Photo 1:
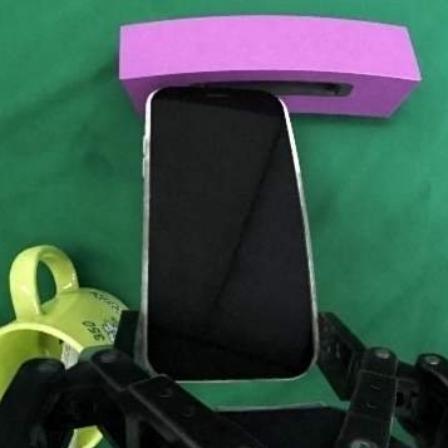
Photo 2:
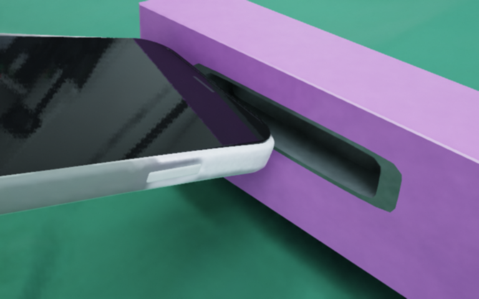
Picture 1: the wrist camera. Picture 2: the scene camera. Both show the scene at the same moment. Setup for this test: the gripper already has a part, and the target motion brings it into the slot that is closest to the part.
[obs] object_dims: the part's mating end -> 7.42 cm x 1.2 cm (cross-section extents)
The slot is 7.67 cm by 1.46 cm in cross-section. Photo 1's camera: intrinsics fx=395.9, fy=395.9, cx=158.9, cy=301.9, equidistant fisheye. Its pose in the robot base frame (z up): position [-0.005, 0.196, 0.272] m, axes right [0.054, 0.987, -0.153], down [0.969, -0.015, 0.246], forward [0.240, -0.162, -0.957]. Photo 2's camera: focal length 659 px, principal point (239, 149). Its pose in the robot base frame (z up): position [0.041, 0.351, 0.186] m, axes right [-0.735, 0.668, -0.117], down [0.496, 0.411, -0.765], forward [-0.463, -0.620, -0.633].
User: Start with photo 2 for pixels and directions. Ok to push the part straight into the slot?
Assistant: Not yet. Swing the part's rear end 11 degrees toward the bottom of the picture and 9 degrees further from the camera, pivoting on its leading end. Roll it 9 degrees anticlockwise, as seen from its rear end. Move the part 18 mm toward the bottom of the picture and 25 mm nearer to the camera. Then push it straight in.

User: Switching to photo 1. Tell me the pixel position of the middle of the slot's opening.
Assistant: (272, 88)

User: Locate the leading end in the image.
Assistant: (216, 92)

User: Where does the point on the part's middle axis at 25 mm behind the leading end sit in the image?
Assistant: (219, 127)

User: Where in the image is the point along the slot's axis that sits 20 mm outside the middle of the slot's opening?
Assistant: (276, 120)

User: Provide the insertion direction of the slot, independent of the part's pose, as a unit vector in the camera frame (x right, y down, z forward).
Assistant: [-0.02, -1.00, -0.02]

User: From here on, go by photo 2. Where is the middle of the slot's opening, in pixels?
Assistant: (281, 130)

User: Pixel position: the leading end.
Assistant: (214, 98)

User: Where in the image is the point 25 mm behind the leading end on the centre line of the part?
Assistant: (157, 101)

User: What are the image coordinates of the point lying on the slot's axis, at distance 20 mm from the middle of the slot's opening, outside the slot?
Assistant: (234, 150)

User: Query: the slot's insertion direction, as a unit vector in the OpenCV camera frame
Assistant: [0.74, -0.32, 0.59]

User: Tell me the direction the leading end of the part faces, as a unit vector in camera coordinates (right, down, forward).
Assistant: [0.70, -0.09, 0.71]

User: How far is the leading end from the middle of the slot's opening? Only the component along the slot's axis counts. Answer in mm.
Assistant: 2 mm

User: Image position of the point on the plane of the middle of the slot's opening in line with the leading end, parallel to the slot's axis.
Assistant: (218, 97)

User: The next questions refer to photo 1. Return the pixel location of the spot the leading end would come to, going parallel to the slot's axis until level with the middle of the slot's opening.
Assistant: (215, 89)

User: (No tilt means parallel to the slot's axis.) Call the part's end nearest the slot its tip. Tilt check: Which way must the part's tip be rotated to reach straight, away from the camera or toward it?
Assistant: The tip must be rotated 15° toward the camera.

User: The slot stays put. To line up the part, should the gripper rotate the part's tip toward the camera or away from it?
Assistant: Rotate the tip 15° toward the camera.
